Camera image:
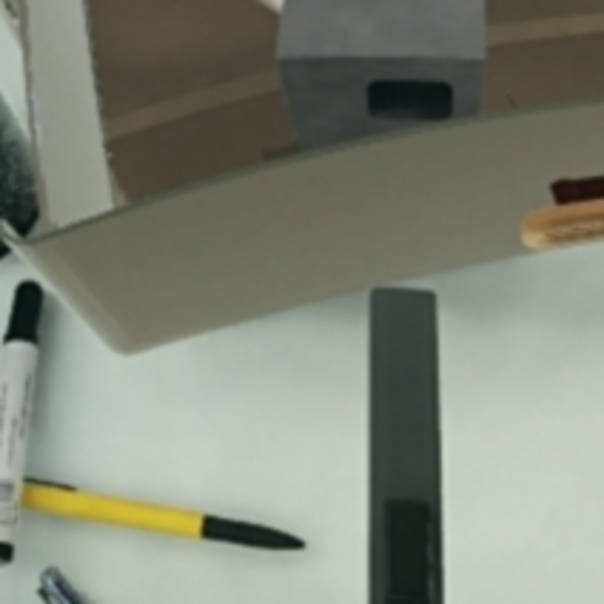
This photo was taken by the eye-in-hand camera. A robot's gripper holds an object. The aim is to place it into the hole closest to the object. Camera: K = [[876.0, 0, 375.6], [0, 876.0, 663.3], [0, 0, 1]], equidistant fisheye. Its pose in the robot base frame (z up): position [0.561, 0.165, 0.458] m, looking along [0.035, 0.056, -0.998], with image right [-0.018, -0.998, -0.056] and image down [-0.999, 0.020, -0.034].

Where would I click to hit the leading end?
[401, 295]

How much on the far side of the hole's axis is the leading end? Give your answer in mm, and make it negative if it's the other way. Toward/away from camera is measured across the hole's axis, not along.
+9.5

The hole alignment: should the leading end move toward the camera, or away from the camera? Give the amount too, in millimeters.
Toward, 9.5 mm

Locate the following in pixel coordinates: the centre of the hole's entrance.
[409, 101]

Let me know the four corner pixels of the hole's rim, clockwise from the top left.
[364, 80], [453, 81], [452, 121], [369, 119]

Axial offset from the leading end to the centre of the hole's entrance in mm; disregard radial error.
41.8 mm

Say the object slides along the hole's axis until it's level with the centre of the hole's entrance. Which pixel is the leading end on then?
[409, 127]

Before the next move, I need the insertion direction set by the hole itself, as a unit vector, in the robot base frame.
[1.00, -0.07, 0.00]

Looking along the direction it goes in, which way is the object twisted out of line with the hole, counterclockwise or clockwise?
It's twisted 7° clockwise out of line.

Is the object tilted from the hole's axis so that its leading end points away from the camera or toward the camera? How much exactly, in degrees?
Away, 5°

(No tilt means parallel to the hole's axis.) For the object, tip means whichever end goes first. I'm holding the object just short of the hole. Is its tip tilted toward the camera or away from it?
Away from the camera.

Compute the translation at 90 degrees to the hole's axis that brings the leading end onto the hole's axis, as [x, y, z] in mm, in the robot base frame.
[0.0, -0.3, 9.5]

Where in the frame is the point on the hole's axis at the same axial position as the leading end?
[401, 273]

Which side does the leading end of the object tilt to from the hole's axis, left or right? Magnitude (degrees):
Left, 3°

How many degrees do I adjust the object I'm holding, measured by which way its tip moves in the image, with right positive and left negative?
3°
